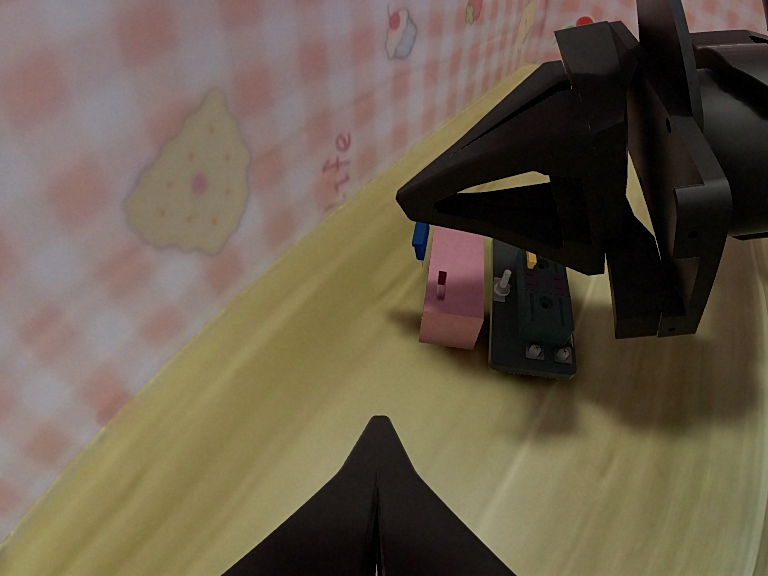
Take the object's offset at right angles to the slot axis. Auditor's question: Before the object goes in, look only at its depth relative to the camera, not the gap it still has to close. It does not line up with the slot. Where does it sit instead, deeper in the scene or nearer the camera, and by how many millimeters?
Nearer the camera, 7.8 mm

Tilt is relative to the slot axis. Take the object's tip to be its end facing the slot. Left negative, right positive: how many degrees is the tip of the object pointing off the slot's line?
10°

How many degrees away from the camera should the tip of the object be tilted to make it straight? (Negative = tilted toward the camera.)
-8°

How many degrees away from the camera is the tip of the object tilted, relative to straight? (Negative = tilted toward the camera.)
8°

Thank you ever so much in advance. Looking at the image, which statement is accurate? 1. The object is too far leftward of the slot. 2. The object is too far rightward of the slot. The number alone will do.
1
